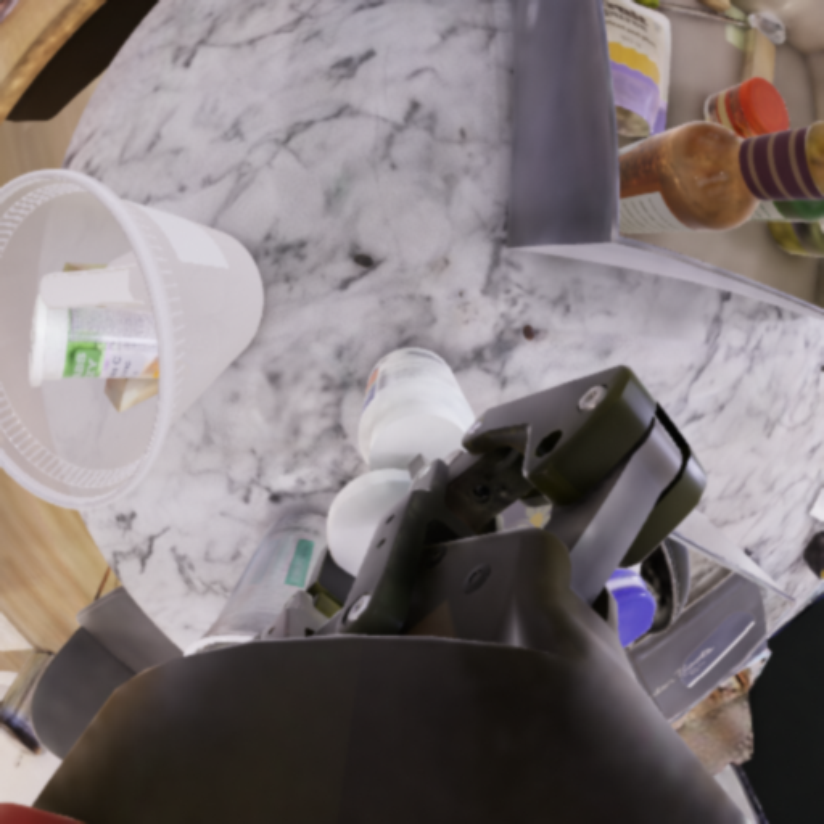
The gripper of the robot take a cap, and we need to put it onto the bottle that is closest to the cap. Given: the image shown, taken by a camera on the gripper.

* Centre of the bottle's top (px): (421, 463)
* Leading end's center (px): (388, 524)
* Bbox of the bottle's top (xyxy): [368, 413, 473, 507]
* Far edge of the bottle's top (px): (423, 507)
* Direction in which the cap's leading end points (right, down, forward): [-0.19, -0.24, 0.95]
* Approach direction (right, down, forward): [-0.05, -0.35, 0.93]
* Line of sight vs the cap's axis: 31°
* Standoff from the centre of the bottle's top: 10 mm
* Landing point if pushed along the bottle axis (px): (388, 509)
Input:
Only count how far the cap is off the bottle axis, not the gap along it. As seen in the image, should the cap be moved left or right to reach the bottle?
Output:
Right
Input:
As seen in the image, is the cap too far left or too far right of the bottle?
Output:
Too far left
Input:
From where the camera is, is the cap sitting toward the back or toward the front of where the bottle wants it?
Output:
back
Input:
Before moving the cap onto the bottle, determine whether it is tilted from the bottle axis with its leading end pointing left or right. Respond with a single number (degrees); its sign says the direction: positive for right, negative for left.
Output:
-9
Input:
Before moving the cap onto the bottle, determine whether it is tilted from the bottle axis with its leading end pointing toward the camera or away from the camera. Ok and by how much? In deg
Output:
Away, 6°
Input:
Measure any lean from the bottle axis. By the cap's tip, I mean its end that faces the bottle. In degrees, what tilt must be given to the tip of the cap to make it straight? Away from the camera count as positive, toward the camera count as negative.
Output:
-6°
